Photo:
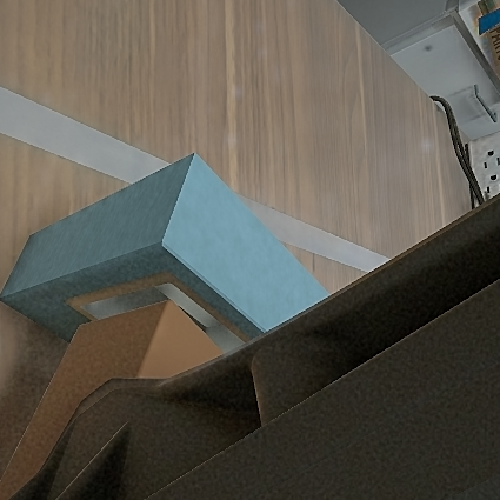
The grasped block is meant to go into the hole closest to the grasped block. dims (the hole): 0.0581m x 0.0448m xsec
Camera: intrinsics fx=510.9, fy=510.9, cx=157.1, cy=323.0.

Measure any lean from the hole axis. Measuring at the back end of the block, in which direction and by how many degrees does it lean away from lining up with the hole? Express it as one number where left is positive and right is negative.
+2.1°
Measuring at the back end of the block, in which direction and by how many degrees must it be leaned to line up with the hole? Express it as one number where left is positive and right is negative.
-2.1°
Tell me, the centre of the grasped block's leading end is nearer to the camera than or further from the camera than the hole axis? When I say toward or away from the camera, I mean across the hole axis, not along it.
Nearer
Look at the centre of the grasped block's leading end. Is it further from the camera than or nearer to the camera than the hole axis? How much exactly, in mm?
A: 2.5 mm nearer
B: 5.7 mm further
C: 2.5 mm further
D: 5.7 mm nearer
D
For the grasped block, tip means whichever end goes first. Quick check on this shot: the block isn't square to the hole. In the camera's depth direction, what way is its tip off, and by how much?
Away from the camera, 8.4°
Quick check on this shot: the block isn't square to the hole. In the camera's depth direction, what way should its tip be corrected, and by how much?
Toward the camera, 8.4°
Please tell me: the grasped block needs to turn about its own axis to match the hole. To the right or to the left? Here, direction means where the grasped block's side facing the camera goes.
Left
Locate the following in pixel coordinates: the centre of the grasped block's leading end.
x=176, y=362
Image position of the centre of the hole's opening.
x=182, y=341
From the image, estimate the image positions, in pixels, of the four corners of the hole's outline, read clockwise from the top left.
x=78, y=306, x=170, y=282, x=286, y=376, x=190, y=381
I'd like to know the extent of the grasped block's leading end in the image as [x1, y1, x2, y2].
[79, 296, 273, 409]
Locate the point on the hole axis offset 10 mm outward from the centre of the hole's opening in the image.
x=173, y=367
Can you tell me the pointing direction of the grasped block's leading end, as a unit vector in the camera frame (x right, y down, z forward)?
[0.32, -0.78, 0.54]
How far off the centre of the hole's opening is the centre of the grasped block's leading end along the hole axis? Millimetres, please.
10.0 mm
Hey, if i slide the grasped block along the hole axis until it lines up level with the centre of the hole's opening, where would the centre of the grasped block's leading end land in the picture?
x=185, y=334
